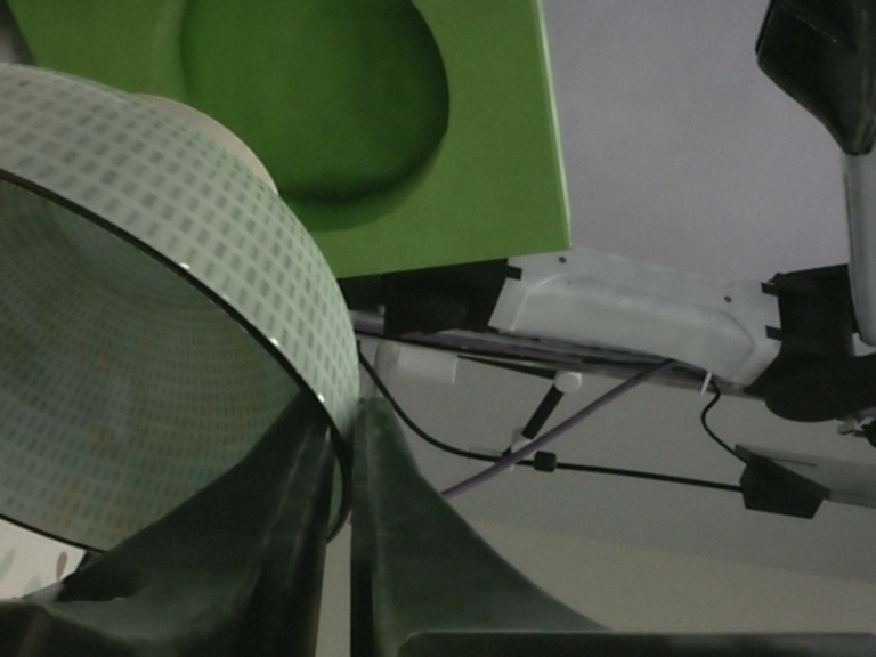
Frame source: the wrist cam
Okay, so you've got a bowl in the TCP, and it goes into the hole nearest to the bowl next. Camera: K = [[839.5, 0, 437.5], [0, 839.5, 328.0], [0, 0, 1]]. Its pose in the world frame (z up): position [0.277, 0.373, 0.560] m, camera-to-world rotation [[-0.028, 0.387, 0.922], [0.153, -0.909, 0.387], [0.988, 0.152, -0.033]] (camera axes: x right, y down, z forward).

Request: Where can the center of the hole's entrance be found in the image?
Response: (299, 99)
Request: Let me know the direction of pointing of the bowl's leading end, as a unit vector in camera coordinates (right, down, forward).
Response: [0.23, -0.73, 0.64]
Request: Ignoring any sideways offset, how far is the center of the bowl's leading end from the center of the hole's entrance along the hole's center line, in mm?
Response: 60.2 mm
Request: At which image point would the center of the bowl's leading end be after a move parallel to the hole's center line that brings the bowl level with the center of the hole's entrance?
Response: (259, 91)
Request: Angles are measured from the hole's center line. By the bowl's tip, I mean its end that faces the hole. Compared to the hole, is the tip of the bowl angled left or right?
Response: Right.
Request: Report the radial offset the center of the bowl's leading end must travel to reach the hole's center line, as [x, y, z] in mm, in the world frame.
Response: [0.4, -0.2, 11.1]
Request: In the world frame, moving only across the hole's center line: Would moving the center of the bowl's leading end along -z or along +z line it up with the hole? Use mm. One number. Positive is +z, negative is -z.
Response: 11.1
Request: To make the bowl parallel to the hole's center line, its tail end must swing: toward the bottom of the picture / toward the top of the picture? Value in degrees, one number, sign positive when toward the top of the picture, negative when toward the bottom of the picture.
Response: 13.1
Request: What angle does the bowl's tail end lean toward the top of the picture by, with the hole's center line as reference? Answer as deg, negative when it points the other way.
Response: -13.1
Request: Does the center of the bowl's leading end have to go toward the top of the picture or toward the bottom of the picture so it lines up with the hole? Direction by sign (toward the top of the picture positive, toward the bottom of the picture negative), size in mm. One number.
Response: -1.6
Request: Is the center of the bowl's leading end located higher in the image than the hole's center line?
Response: yes
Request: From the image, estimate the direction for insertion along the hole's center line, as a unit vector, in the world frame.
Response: [0.52, 0.85, 0.00]
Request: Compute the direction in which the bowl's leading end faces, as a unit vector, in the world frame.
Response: [0.30, 0.95, 0.09]
